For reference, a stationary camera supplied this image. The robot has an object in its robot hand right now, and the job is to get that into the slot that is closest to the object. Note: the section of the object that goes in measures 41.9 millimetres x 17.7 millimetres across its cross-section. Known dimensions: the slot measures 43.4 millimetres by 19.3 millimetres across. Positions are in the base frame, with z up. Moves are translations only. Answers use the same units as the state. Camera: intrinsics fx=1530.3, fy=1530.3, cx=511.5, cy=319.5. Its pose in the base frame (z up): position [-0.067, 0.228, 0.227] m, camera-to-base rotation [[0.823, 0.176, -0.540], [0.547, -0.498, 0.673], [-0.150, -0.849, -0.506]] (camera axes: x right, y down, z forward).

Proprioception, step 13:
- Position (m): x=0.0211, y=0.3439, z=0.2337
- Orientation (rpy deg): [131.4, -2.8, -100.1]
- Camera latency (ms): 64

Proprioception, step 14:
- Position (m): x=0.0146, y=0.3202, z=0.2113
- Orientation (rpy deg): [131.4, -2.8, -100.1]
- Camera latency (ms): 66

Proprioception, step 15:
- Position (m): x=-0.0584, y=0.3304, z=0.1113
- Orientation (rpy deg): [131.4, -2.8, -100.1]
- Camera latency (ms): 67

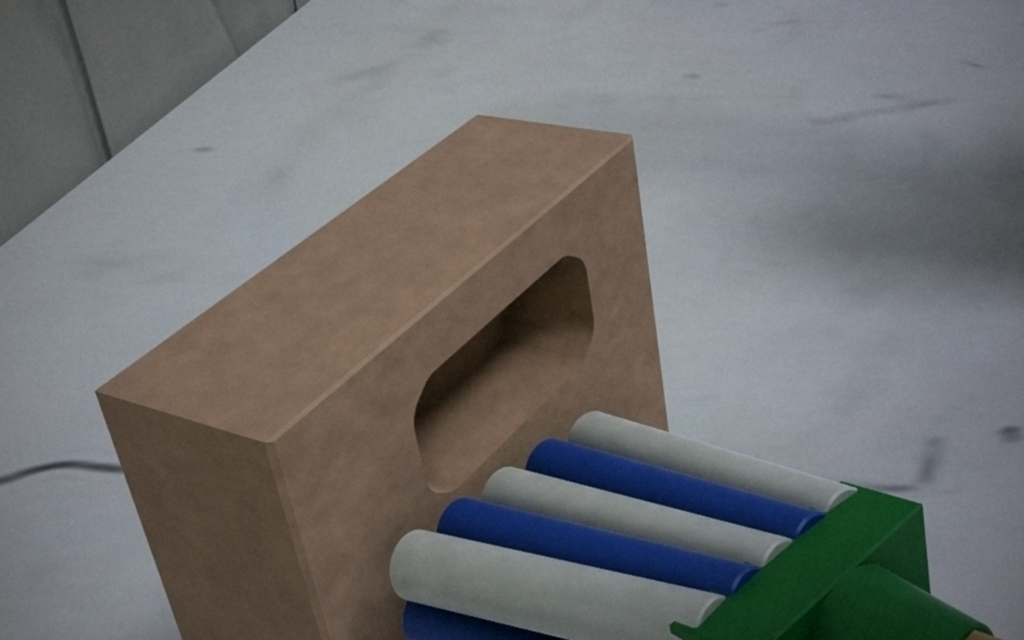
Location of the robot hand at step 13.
x=0.0211, y=0.3439, z=0.2337
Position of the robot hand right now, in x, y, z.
x=-0.0584, y=0.3304, z=0.1113
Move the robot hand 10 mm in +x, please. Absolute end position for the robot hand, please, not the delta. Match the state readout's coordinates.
x=-0.0484, y=0.3304, z=0.1113
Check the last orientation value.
[131.4, -2.8, -100.1]
